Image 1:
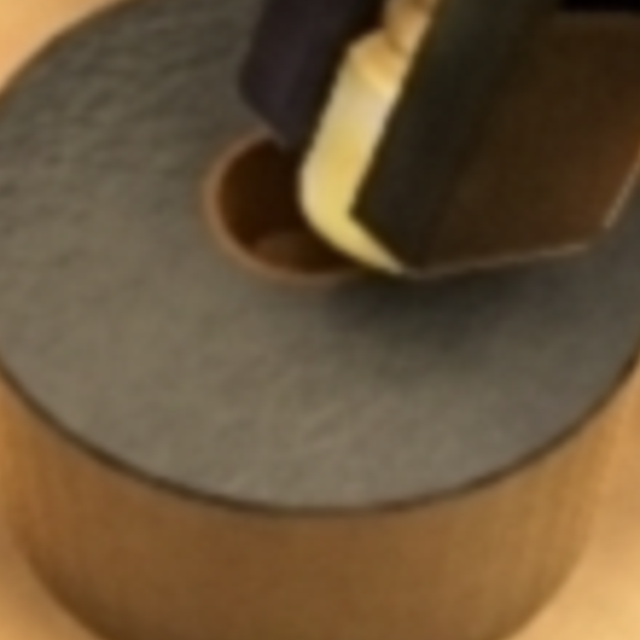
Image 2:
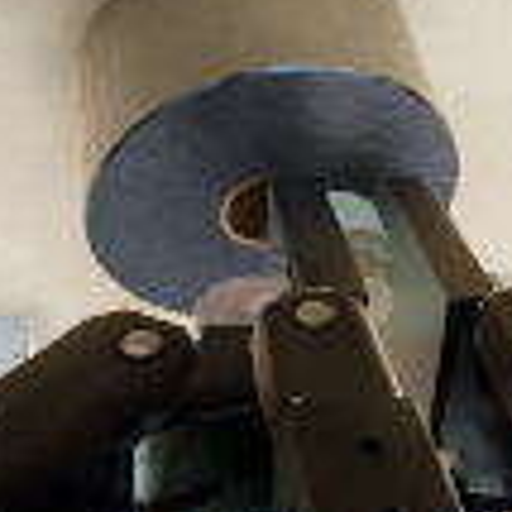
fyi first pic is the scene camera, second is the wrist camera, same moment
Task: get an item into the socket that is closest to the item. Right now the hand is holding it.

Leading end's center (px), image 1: (383, 223)
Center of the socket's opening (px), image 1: (311, 199)
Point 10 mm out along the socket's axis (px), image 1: (317, 109)
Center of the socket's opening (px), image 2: (275, 210)
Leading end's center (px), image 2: (336, 231)
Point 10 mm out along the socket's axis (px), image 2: (287, 263)
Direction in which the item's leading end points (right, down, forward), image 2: [0.04, -0.38, 0.92]
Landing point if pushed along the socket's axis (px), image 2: (329, 205)
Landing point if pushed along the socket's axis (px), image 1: (379, 265)
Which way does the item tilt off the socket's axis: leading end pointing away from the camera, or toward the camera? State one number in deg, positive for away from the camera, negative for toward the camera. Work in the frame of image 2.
22.8
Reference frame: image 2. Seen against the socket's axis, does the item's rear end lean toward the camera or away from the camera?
Toward
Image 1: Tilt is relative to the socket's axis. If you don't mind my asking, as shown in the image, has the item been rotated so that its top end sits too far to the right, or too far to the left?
Its top end sits 14.1° too far to the right.
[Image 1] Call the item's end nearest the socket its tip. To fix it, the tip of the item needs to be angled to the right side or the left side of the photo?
It needs to be angled to the right side.
